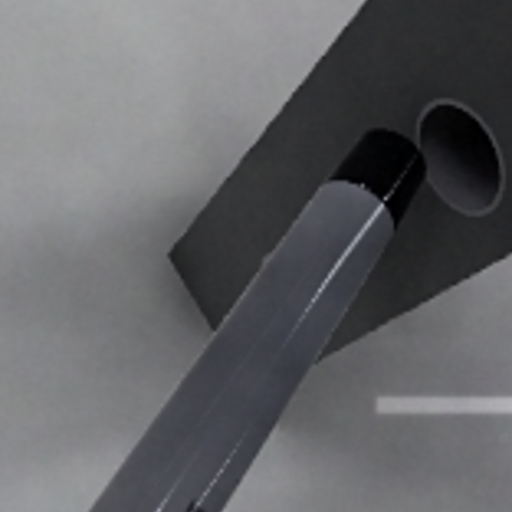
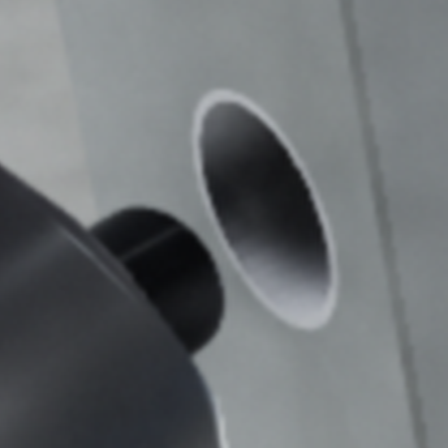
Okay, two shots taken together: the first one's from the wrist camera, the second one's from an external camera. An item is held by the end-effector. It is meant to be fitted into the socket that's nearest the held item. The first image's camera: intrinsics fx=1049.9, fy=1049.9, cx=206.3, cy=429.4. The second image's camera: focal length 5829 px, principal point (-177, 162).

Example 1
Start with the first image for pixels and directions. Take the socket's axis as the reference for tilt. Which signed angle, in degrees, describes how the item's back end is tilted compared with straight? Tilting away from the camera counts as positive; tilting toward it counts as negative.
-7°
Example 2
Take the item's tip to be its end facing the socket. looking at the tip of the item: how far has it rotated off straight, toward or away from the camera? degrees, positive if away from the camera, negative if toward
+7°
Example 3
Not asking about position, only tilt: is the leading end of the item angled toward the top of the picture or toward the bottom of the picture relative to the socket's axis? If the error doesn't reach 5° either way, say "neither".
up
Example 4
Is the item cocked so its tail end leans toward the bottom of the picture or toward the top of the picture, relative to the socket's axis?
down
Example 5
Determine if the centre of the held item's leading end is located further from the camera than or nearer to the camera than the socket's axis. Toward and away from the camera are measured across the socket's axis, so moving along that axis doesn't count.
further
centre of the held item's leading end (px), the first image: (393, 155)
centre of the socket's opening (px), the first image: (458, 158)
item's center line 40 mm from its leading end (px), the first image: (212, 425)
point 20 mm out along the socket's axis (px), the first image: (321, 237)
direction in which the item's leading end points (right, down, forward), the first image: [0.52, -0.78, 0.35]
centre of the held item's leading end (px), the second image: (165, 275)
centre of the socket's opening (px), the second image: (264, 209)
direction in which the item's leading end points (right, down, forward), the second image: [0.62, -0.40, 0.67]
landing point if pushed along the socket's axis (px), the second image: (232, 245)
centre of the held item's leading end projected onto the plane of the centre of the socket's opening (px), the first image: (422, 139)
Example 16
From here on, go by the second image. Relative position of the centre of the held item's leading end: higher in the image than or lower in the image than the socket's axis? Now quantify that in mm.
lower, 1.1 mm
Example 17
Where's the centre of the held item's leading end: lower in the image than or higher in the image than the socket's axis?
lower
